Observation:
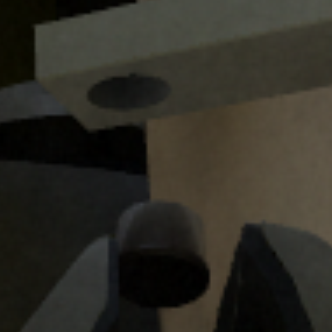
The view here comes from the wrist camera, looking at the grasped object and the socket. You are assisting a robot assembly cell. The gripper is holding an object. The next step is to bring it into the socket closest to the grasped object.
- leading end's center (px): (160, 227)
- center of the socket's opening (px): (128, 93)
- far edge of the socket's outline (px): (130, 109)
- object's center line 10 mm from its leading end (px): (159, 277)
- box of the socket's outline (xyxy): [86, 74, 170, 110]
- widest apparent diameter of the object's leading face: 87 px
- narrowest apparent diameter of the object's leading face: 53 px
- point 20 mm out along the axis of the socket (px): (137, 195)
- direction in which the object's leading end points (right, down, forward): [0.07, -0.70, 0.71]

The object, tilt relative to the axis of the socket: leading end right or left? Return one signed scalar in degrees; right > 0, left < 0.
6

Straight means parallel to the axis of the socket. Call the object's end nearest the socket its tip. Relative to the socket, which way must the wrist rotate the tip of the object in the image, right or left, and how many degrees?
Left, 6 degrees

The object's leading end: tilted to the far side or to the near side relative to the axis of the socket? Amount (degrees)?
far side, 22 degrees

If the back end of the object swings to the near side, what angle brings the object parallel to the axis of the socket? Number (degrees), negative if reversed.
-22

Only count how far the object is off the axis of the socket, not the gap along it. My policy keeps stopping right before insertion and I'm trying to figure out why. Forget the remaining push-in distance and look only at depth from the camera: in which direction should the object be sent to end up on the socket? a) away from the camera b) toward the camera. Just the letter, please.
a

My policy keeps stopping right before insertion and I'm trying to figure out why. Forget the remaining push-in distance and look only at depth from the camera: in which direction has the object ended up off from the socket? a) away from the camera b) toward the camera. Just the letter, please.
b
